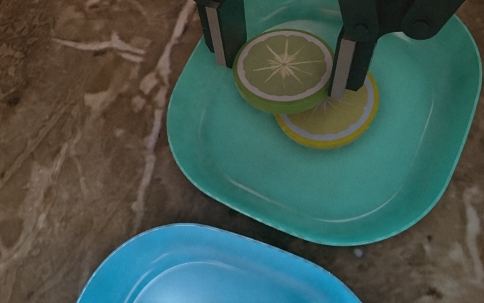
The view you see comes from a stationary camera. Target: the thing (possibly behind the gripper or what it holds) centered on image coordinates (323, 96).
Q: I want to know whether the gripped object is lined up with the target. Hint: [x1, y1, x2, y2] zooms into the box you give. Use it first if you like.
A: [130, 0, 430, 300]
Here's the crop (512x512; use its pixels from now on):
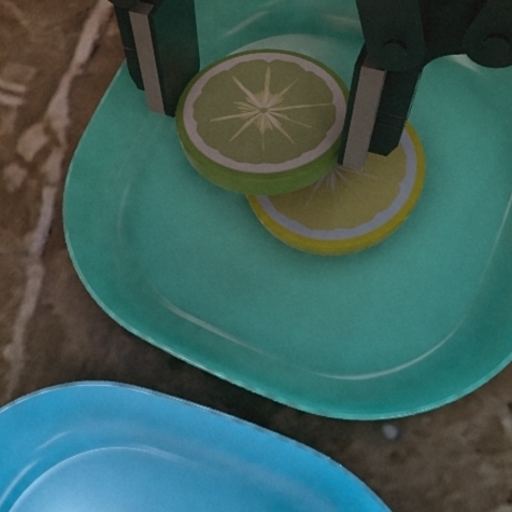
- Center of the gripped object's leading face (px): [263, 129]
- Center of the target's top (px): [331, 164]
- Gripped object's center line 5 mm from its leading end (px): [263, 117]
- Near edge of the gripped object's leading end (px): [268, 197]
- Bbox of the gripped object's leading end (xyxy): [180, 71, 348, 197]
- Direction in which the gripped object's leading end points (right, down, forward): [0.10, 0.52, 0.85]
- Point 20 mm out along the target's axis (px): [331, 127]
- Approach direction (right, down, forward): [0.20, 0.35, 0.92]
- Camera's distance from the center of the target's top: 19.0 cm
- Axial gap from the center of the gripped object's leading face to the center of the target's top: 5.1 mm
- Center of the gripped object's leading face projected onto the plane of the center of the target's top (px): [265, 139]
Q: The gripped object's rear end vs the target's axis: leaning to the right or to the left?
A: Right
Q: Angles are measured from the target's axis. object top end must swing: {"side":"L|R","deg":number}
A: {"side":"L","deg":6}
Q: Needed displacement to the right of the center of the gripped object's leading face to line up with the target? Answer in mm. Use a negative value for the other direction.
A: 18.4
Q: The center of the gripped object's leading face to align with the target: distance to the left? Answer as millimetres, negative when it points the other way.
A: -18.4
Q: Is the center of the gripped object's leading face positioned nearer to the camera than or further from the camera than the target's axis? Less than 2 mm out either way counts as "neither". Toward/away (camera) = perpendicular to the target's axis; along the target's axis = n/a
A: Further
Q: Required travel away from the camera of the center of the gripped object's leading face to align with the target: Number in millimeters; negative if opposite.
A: -11.0
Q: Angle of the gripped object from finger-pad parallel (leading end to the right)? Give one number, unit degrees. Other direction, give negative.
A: 1
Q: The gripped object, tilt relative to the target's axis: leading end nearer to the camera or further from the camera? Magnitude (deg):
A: Nearer, 10°
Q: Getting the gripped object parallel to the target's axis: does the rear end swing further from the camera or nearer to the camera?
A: Nearer
